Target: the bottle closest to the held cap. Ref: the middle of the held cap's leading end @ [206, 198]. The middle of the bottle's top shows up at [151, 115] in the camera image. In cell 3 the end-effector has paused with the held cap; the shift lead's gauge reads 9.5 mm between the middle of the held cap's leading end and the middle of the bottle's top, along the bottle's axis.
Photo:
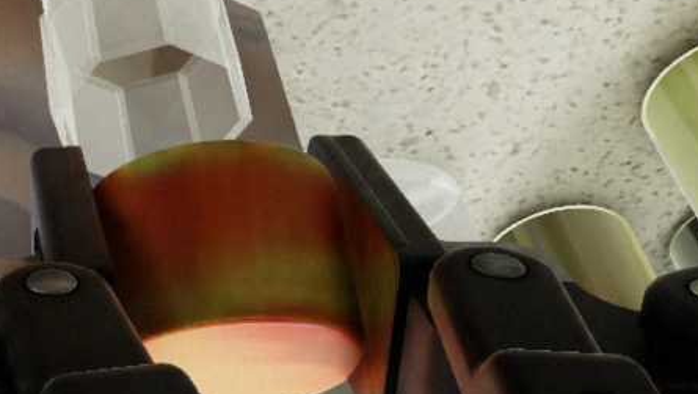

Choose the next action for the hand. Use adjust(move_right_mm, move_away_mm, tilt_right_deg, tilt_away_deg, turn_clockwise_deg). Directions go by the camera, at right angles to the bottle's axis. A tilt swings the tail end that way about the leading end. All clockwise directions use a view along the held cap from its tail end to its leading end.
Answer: adjust(-4.5, -6.9, 4, -16, 0)
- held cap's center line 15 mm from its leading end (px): [220, 311]
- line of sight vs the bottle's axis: 43.0 degrees
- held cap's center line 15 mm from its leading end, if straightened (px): [227, 292]
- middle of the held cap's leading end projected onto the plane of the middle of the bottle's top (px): [194, 145]
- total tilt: 16.4 degrees
